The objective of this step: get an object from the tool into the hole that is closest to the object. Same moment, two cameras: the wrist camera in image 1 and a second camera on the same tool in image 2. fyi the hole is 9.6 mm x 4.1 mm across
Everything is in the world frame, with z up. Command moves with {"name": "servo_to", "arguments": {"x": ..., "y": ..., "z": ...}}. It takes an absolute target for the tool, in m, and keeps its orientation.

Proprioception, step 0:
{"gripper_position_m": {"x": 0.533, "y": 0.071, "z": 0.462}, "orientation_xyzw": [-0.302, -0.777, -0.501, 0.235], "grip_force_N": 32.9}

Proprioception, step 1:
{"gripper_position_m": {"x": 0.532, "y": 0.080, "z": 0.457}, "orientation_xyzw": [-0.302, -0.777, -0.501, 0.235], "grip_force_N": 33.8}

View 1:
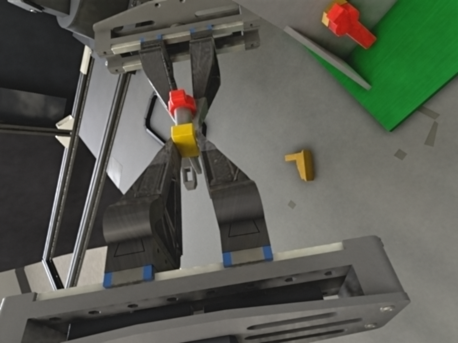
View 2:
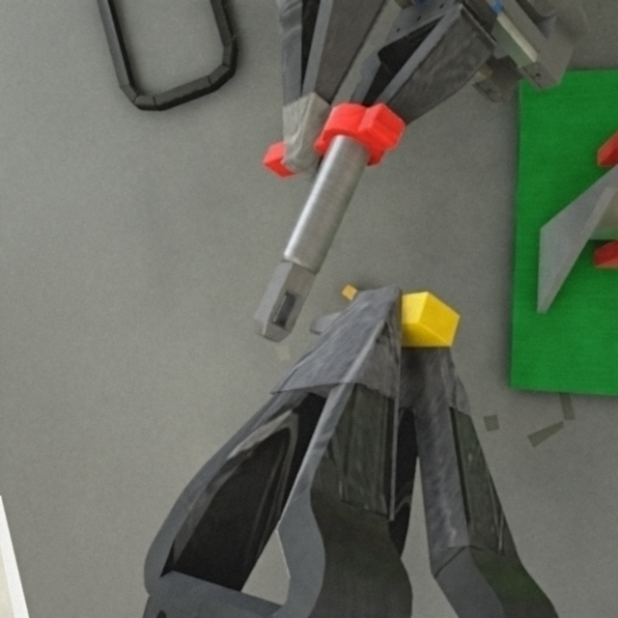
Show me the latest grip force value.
33.8 N
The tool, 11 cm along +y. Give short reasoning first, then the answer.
Now at {"x": 0.532, "y": 0.080, "z": 0.457}
Move by {"x": 0.000, "y": 0.110, "z": 0.000}
x: 0.532 + 0.000 = 0.532
y: 0.080 + 0.110 = 0.190
z: 0.457 + 0.000 = 0.457
=> {"name": "servo_to", "arguments": {"x": 0.532, "y": 0.190, "z": 0.457}}
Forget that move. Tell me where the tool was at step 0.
{"x": 0.533, "y": 0.071, "z": 0.462}
